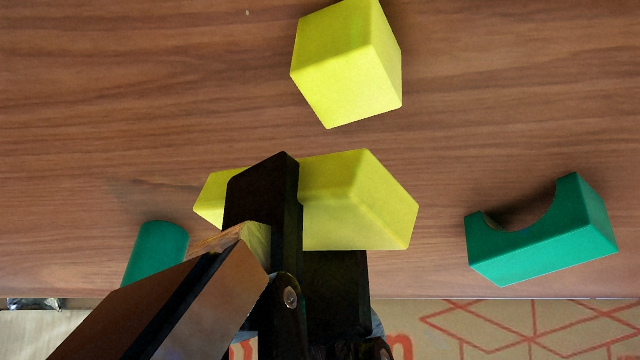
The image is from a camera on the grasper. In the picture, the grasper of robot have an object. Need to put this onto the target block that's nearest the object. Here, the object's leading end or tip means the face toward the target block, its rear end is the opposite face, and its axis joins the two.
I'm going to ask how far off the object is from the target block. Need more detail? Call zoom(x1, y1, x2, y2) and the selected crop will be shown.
zoom(140, 30, 440, 330)
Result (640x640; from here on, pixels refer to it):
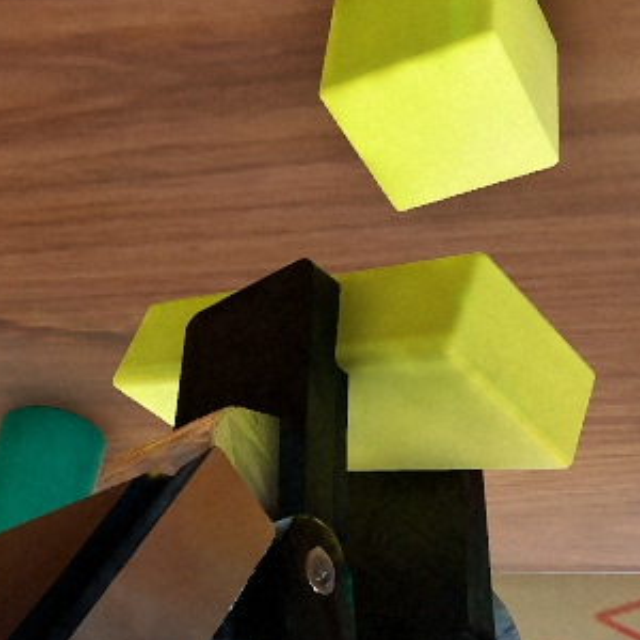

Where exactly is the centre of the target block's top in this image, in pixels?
[441, 132]

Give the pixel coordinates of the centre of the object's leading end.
[360, 334]

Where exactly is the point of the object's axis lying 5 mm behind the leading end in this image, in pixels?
[349, 365]

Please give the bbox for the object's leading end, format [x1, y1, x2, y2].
[148, 246, 600, 395]

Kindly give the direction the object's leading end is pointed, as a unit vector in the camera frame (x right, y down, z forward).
[0.28, -0.84, 0.46]

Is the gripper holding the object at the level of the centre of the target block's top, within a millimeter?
no

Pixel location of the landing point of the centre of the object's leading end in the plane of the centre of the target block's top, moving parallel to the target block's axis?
[381, 154]

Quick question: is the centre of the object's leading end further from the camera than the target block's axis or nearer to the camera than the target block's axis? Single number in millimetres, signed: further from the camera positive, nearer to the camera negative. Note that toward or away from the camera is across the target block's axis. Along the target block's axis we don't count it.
5.9

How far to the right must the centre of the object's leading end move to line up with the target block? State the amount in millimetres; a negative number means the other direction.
9.0

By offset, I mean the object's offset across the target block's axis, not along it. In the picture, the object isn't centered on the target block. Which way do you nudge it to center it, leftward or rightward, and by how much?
Rightward, 9.0 mm

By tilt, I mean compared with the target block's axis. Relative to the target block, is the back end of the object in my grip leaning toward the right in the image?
No

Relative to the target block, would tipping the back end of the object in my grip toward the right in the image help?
Yes

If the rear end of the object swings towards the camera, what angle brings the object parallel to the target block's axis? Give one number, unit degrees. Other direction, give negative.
9

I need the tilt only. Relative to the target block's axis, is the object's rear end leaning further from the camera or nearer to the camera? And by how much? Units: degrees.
9 degrees further

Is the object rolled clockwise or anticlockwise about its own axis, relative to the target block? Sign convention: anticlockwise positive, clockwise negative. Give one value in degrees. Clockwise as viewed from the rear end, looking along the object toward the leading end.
9

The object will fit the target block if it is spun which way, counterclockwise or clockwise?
clockwise

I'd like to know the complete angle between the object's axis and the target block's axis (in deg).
14
